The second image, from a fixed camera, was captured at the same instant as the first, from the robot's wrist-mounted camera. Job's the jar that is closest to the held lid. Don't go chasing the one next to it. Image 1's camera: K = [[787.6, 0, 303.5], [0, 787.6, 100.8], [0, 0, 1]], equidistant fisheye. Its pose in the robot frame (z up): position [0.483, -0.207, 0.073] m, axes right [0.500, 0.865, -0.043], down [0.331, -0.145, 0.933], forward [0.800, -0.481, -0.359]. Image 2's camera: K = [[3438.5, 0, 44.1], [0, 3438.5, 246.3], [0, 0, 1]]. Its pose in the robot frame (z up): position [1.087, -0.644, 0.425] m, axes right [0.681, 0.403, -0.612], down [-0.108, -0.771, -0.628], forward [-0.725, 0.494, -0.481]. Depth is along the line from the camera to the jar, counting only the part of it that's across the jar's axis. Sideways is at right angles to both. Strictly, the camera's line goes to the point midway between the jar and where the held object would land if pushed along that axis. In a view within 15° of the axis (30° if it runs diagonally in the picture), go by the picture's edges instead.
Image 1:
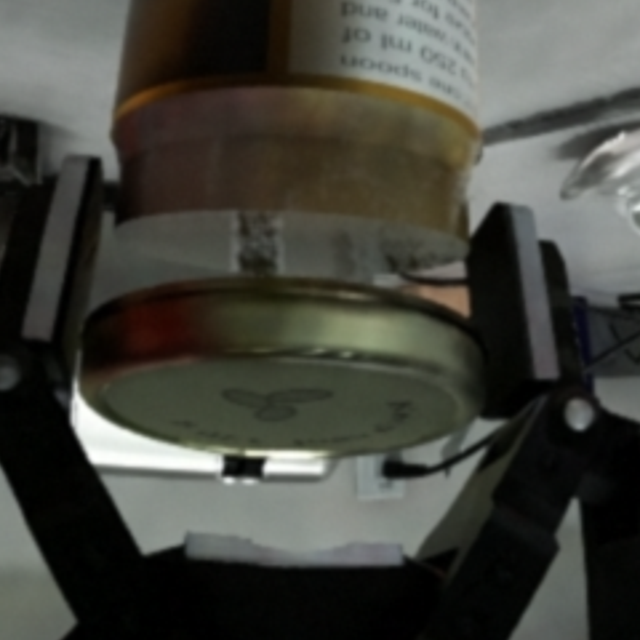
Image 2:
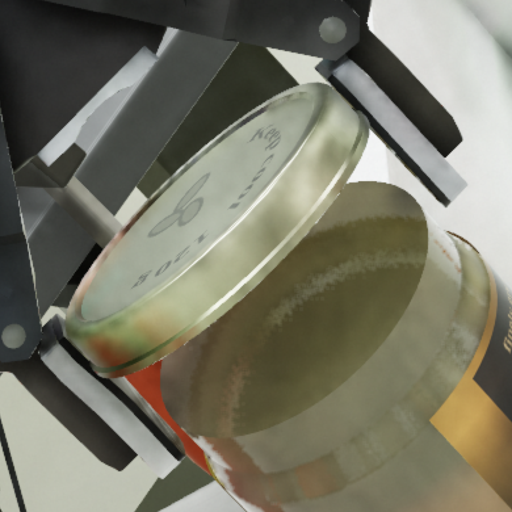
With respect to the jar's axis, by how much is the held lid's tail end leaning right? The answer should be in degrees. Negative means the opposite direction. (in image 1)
0.8
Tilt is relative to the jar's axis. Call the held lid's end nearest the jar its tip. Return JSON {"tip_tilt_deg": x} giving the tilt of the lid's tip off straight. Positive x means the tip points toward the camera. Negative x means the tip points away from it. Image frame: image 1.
{"tip_tilt_deg": -17.1}
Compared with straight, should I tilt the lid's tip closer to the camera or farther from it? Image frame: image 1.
Closer to the camera.
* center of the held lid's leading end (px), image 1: [282, 360]
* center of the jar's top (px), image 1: [290, 250]
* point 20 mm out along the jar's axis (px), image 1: [285, 356]
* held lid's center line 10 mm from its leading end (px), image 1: [281, 411]
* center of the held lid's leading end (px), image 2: [231, 245]
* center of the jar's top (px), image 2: [291, 307]
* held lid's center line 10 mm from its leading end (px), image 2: [198, 211]
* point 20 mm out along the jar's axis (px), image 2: [234, 245]
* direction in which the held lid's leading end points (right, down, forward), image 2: [0.68, 0.70, 0.20]
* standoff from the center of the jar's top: 20.8 mm
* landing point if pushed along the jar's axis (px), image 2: [290, 309]
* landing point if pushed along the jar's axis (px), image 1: [288, 251]
